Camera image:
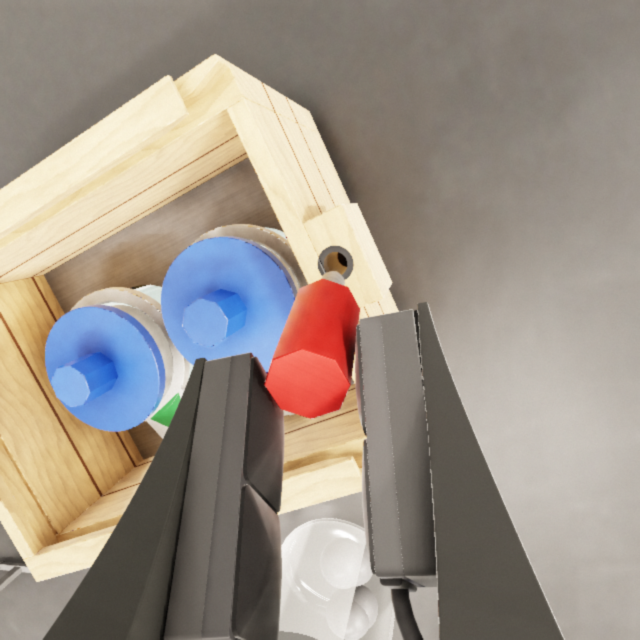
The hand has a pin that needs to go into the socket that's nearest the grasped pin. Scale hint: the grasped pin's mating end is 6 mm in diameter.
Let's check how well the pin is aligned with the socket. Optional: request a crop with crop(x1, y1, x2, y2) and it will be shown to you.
crop(280, 210, 400, 330)
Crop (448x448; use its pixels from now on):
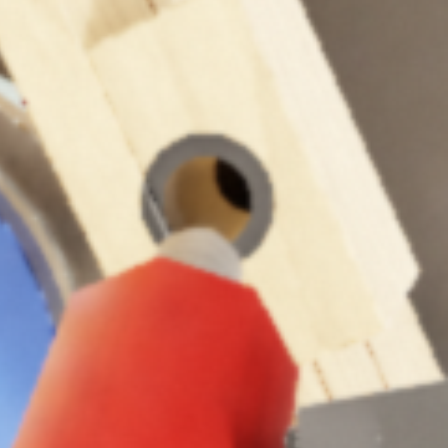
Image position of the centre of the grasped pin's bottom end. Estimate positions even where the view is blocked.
[203, 246]
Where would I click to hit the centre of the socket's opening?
[206, 202]
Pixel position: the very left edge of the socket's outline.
[162, 200]
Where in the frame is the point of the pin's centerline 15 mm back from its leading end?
[177, 347]
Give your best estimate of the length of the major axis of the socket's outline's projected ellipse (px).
92
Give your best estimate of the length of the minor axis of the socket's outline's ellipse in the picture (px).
87
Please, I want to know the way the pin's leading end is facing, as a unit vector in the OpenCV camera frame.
[0.13, -0.49, 0.86]
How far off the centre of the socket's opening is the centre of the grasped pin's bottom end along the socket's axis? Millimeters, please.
Can't tell exactly from nearly end-on: probably 18 to 34 mm. A side view would help.
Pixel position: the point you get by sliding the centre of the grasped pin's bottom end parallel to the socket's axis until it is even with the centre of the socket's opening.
[261, 203]
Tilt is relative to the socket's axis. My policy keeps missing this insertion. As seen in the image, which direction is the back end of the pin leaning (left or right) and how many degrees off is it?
Right, 6 degrees
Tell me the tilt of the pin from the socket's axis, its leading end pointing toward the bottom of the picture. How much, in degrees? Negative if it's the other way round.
-15
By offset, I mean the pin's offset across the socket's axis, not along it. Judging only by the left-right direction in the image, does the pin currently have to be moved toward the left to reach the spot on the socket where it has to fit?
Yes
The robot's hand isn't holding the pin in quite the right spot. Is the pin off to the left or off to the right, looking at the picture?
It's off to the right.
